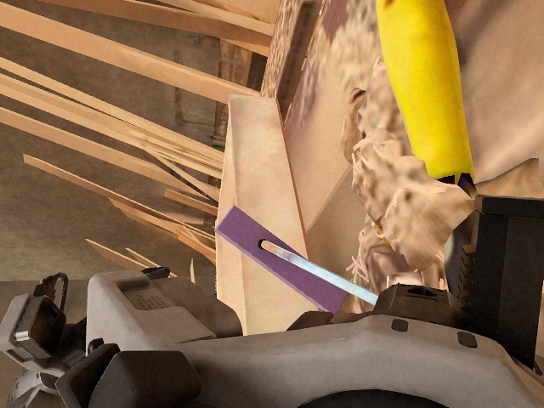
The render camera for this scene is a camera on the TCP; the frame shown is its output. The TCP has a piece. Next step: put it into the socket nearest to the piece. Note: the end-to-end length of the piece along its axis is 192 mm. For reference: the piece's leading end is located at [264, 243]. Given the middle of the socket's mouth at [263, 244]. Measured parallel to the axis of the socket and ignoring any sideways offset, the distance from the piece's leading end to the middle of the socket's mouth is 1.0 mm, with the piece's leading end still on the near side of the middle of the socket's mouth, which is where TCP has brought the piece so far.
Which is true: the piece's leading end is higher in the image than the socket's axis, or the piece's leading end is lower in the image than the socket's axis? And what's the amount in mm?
0 mm
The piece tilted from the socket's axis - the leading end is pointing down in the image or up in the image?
up
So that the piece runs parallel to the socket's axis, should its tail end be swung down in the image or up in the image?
up
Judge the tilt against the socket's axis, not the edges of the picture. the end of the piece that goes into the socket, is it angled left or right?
left
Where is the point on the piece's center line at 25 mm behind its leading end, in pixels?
[276, 250]
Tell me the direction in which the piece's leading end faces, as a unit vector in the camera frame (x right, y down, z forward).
[-0.41, -0.09, 0.91]
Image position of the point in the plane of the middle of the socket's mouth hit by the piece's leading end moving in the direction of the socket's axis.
[263, 243]
